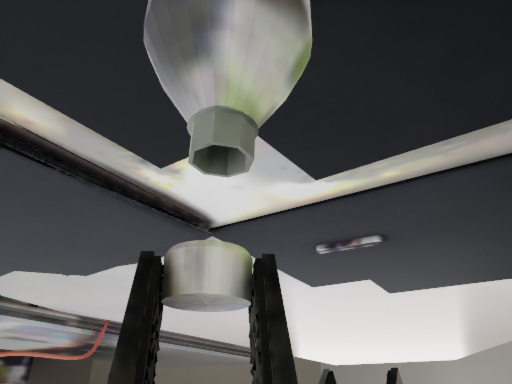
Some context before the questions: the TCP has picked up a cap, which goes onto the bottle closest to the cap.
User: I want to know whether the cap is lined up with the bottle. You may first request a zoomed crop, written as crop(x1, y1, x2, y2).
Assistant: crop(90, 90, 310, 310)
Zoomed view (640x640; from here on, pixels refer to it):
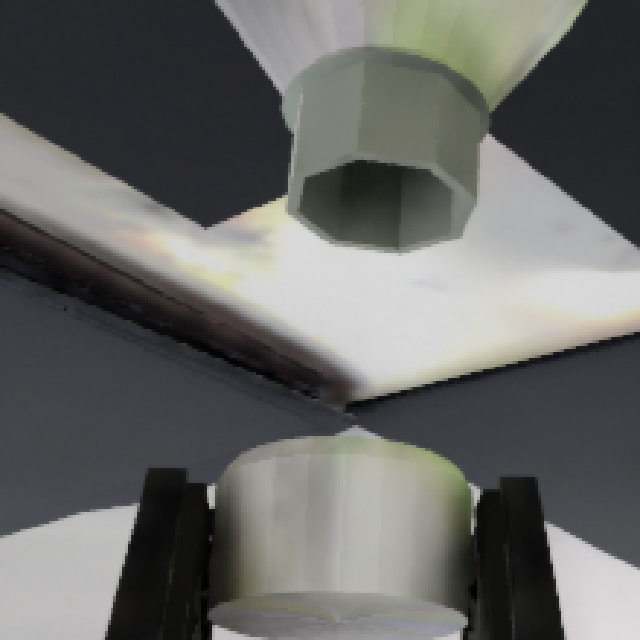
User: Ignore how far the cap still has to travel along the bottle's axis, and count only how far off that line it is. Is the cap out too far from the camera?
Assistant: Yes
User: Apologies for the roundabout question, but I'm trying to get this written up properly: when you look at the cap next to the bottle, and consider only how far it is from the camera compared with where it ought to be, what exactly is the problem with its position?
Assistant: It's too far from the camera
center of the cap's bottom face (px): [346, 475]
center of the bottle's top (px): [381, 206]
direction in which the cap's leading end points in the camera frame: [0.00, -0.90, 0.44]
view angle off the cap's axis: 72 degrees
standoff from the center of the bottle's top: 31.2 mm
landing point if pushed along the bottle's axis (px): [364, 237]
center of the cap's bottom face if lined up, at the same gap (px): [364, 452]
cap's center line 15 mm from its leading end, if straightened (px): [337, 607]
